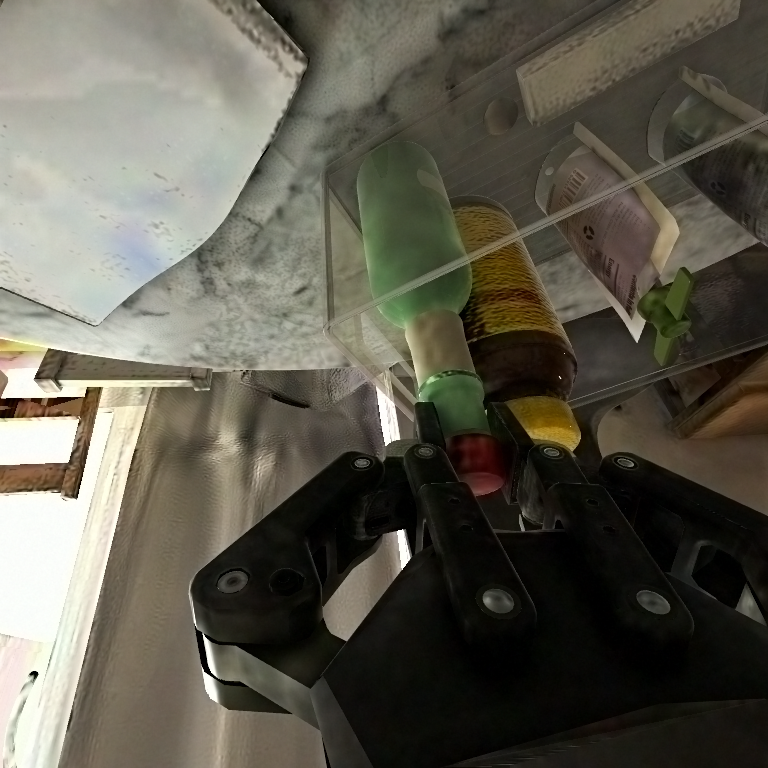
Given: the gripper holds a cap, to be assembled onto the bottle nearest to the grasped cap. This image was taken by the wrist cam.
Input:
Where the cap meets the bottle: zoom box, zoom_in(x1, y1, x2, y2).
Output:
zoom_in(410, 380, 540, 510)
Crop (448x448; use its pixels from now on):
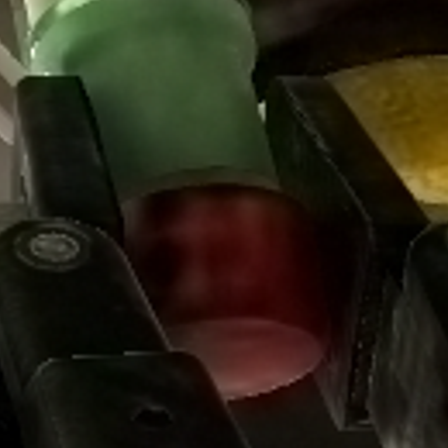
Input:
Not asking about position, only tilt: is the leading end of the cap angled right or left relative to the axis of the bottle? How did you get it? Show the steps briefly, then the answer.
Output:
Leading end at (193, 238)
10 mm back along its center line: (207, 330)
If it were straight, that would be at (216, 329)
The difference has a component of 9.2 px left
At about 10.32 px/mm, that's 9.2 / 10.32 = 0.9 mm
Its tail end leans asin(0.9 / 10) = 5° that way, so its leading end points right
Answer: Right
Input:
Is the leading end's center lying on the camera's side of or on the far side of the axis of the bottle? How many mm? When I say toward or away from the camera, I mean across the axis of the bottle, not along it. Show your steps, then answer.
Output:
Leading end at (193, 238), bottle at (182, 218)
Gap along the axis ≈ 5.7 mm
Pushed straight on, it lands at (180, 188)
Its miss has a component of 29.6 px towards the camera
Scale that way ≈ 4.25 px/mm
Offset = 29.6 / 4.25 = 7.0 mm
Answer: 7.0 mm to the camera's side
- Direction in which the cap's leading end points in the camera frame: [-0.03, -0.82, 0.58]
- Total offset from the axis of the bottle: 7.0 mm
